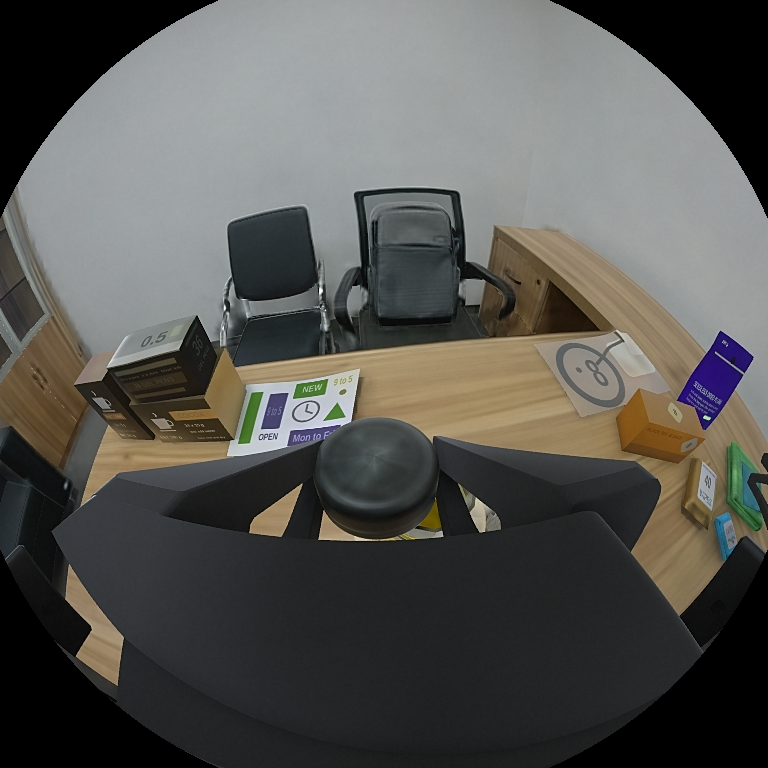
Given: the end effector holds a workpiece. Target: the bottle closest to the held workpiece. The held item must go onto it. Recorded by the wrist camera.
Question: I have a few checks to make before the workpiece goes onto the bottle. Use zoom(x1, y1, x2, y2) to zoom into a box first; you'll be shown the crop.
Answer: zoom(250, 340, 530, 620)
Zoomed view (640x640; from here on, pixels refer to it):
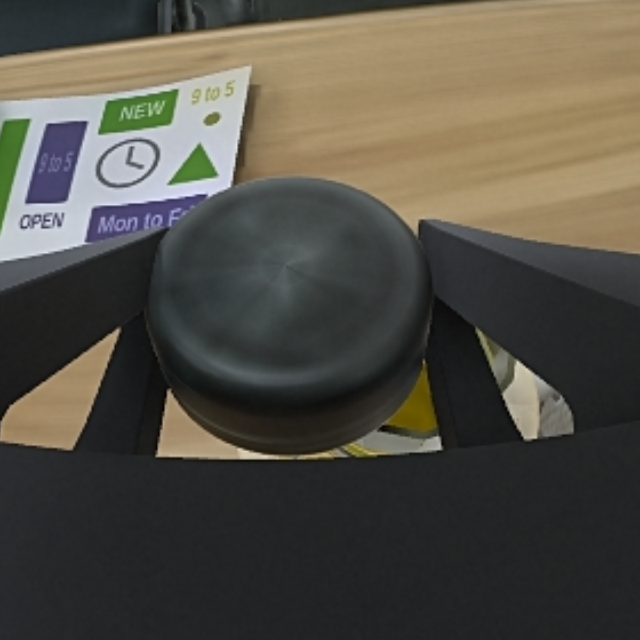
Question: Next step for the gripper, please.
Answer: Tilt the workpiece's upper end 2° right and 11° toward the camera, pivoting on its leading end. Shift the workpiece 20.0 mm right and 4.7 mm away from the camera. Then slide it straight on.
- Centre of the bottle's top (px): (416,337)
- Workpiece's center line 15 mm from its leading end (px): (286,279)
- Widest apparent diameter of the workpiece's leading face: 264 px
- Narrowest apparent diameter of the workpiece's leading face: 217 px
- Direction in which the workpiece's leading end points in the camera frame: [0.04, 0.81, 0.59]
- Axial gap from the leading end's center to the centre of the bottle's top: 6.3 mm
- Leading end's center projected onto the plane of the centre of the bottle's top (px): (293,351)
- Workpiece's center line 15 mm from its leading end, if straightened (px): (287,297)
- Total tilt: 11°
